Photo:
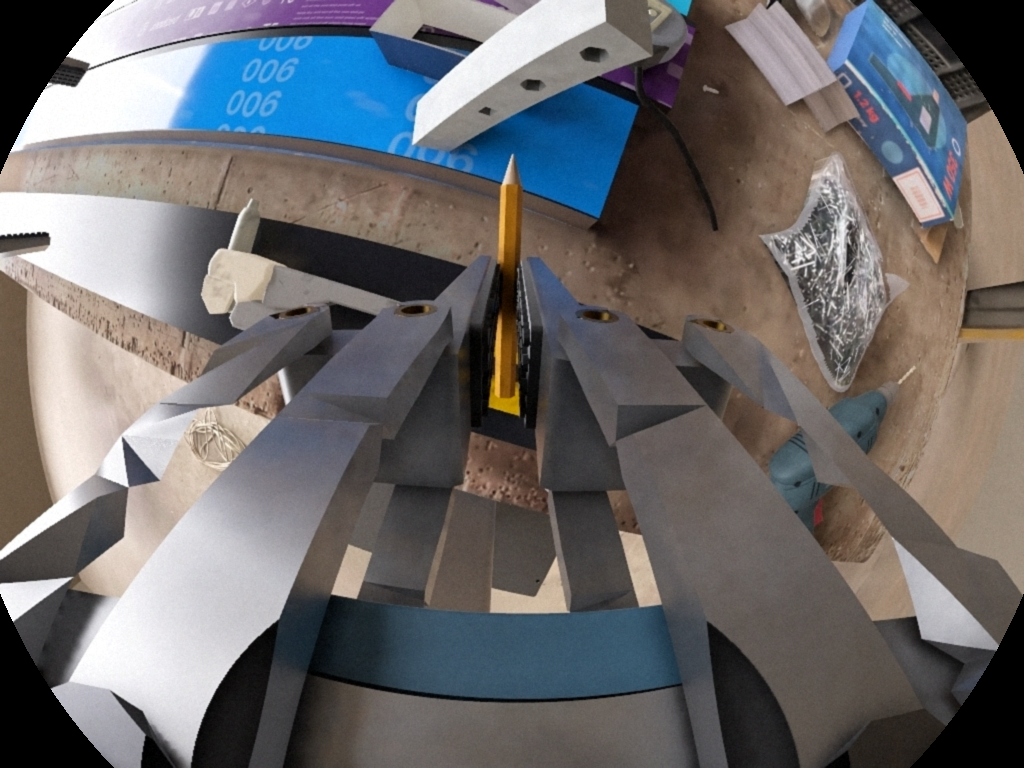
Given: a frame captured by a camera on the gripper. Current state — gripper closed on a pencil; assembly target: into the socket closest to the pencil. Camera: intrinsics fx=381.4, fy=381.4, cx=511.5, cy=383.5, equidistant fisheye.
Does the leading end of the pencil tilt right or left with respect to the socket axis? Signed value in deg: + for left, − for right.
1
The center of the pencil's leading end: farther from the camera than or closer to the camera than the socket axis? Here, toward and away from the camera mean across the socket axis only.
closer
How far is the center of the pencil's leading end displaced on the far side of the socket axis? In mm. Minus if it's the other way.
-9.6
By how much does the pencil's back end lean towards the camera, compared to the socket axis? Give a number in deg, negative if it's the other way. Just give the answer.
-5
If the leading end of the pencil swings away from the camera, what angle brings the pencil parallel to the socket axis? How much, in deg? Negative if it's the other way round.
5
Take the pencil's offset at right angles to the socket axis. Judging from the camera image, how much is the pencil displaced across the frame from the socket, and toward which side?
5.8 mm toward the left
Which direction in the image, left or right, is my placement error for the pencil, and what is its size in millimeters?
Left, 5.8 mm
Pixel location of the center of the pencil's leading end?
[513, 154]
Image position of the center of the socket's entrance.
[533, 85]
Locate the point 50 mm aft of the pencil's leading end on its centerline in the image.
[508, 293]
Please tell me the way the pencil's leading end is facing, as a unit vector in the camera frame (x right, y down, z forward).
[0.03, -0.95, -0.32]
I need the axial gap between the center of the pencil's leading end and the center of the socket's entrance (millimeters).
35.7 mm
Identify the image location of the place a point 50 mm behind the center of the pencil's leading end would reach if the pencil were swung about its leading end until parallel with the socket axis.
[505, 293]
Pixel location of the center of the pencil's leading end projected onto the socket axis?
[529, 163]
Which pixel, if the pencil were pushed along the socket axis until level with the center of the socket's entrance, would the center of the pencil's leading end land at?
[518, 72]
